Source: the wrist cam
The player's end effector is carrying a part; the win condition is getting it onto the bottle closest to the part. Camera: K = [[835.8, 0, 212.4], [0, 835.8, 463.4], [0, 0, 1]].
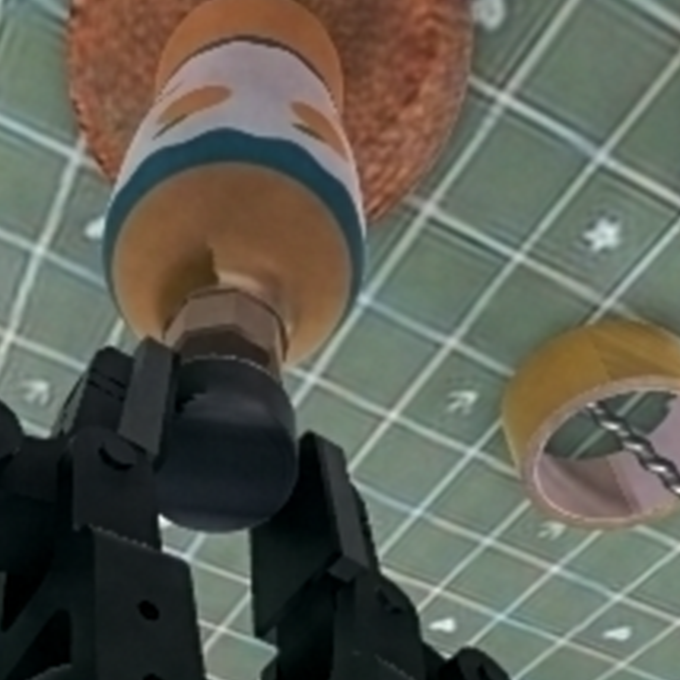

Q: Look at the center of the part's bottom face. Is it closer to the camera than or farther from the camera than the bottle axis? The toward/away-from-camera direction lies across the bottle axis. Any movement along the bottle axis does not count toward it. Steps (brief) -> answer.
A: Leading end at [218, 419], bottle at [221, 377]
Gap along the axis ≈ 7.3 mm
Pushed straight on, it lands at [220, 397]
Its miss has a component of 19.8 px farther from the camera
Scale that way ≈ 4.17 px/mm
Offset = 19.8 / 4.17 = 4.7 mm
Answer: Farther
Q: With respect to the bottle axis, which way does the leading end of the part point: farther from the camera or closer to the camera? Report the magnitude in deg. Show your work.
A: Leading end at [218, 419]
10 mm back along its center line: [215, 449]
If it were straight, that would be at [215, 452]
The difference has a component of 2.8 px closer to the camera
At about 4.23 px/mm, that's 2.8 / 4.23 = 0.7 mm
Its tail end leans asin(0.7 / 10) = 4° that way, so its leading end points farther from the camera
Answer: Farther, 4°
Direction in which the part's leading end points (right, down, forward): [0.06, -0.59, 0.80]
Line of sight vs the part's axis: 33°
